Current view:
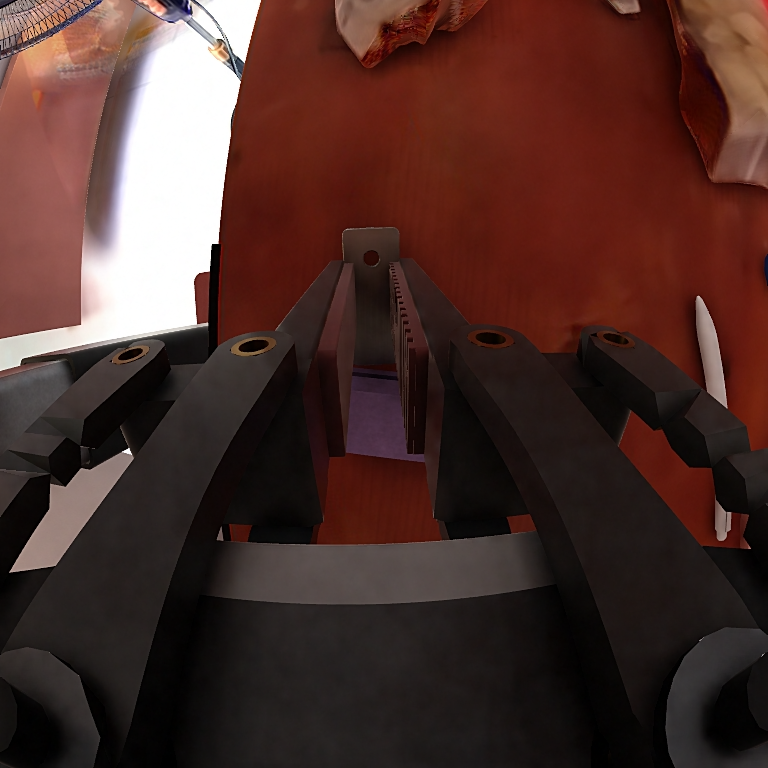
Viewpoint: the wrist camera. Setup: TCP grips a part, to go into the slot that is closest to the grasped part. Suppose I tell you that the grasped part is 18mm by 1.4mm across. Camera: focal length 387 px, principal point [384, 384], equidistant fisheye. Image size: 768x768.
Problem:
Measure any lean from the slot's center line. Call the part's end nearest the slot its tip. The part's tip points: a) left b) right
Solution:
b

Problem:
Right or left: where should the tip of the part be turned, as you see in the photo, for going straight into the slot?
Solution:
left

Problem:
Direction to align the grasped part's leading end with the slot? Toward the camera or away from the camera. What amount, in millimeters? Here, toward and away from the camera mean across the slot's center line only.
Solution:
Toward, 5.1 mm

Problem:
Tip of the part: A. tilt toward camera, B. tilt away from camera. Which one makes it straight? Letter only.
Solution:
B

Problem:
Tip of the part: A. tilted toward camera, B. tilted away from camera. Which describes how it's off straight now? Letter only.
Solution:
A

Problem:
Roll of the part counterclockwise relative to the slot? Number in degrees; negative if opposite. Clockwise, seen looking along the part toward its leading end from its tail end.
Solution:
12

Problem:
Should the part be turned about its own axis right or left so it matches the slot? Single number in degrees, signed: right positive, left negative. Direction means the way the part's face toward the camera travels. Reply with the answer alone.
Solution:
-12

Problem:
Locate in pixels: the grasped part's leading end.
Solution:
[375, 364]

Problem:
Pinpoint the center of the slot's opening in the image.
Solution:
[376, 376]

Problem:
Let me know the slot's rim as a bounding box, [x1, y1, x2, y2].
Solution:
[349, 371, 404, 381]

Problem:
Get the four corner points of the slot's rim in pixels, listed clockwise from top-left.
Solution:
[350, 371], [404, 377], [403, 381], [349, 375]

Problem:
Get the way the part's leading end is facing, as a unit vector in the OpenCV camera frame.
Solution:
[0.03, 0.87, 0.49]

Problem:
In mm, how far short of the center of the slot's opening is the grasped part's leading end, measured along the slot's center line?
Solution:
1.9 mm

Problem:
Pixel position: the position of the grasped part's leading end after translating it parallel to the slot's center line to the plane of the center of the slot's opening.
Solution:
[375, 368]

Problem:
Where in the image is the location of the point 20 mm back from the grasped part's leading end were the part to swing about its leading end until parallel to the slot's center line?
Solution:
[376, 312]
